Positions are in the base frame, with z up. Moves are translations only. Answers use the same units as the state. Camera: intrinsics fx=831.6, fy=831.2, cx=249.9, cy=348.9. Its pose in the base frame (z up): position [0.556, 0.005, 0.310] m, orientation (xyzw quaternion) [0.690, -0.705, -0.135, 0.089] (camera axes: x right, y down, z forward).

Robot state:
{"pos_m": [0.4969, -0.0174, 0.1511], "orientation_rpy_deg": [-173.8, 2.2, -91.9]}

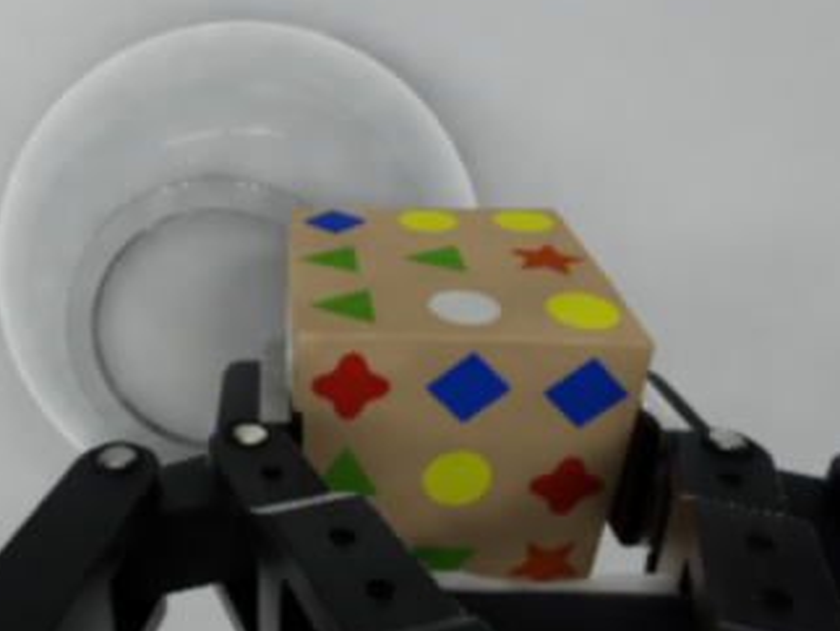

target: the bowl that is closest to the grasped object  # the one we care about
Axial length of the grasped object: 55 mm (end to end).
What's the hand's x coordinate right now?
0.4969
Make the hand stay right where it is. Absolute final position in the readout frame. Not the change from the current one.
[0.4969, -0.0174, 0.1511]
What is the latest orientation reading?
[-173.8, 2.2, -91.9]
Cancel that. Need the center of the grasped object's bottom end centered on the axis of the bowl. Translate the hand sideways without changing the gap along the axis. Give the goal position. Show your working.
Now at [0.4969, -0.0174, 0.1511]
Move by [-0.0056, 0.0438, 0.0000]
x: 0.4969 - 0.0056 = 0.4913
y: -0.0174 + 0.0438 = 0.0264
z: 0.1511 + 0.0000 = 0.1511
=> [0.4913, 0.0264, 0.1511]
